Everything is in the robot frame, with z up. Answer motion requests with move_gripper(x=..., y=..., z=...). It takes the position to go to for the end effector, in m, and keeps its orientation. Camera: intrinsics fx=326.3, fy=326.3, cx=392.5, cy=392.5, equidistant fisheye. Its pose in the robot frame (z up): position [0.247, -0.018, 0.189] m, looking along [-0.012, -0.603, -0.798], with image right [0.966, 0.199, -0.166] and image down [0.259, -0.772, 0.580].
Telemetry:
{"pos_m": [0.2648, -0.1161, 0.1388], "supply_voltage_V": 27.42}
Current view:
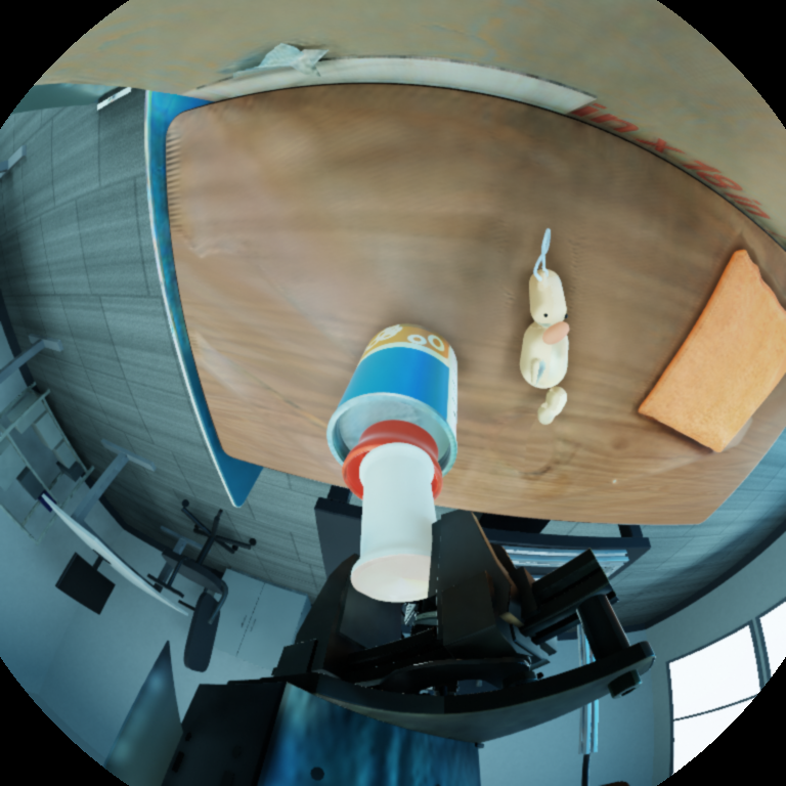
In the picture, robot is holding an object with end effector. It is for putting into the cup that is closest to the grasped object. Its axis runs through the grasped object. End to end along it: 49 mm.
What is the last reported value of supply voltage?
27.42 V
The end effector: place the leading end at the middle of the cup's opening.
move_gripper(x=0.2651, y=-0.1375, z=0.1286)
